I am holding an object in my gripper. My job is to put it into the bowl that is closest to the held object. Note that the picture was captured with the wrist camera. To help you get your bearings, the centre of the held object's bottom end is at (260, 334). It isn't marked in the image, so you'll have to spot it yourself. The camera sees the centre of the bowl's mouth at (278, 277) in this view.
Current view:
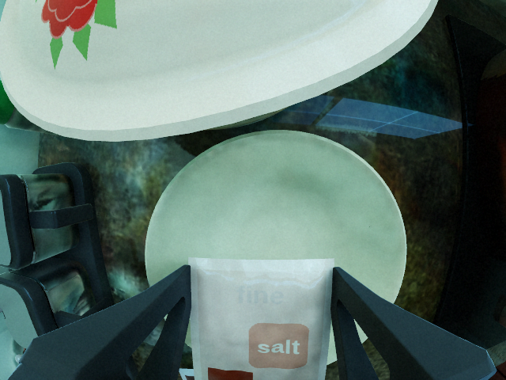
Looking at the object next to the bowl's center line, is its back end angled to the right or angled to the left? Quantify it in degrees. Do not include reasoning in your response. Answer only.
1° right

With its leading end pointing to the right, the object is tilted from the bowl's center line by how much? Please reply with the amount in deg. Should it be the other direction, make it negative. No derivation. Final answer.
-1

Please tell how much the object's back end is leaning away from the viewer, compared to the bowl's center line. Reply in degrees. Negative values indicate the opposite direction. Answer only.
-11

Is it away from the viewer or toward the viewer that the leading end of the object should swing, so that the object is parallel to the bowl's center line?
Toward

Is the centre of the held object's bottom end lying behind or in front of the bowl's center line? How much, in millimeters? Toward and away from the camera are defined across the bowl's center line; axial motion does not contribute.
14.2 mm behind
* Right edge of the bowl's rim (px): (403, 264)
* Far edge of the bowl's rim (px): (279, 374)
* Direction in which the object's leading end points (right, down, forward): [0.05, 0.13, 0.99]
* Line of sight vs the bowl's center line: 24°
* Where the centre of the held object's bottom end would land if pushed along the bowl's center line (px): (261, 299)
